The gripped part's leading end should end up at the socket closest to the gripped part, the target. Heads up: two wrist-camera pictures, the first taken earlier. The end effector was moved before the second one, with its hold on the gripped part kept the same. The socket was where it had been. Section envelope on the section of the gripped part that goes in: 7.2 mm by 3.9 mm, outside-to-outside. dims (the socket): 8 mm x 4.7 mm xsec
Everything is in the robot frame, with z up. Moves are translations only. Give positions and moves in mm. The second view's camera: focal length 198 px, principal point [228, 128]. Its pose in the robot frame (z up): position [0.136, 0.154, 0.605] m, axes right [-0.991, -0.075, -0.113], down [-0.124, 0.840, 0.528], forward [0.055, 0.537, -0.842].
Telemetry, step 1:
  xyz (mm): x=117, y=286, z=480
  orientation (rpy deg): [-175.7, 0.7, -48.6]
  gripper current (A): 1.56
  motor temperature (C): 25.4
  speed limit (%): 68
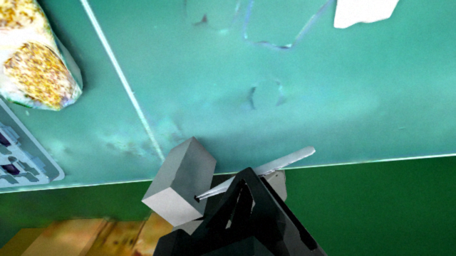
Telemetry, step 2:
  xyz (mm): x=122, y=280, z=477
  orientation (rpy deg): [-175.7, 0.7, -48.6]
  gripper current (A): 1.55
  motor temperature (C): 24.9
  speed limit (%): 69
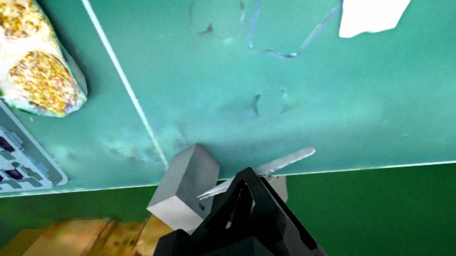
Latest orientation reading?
[-175.7, 0.7, -48.6]
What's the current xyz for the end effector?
x=122, y=280, z=477
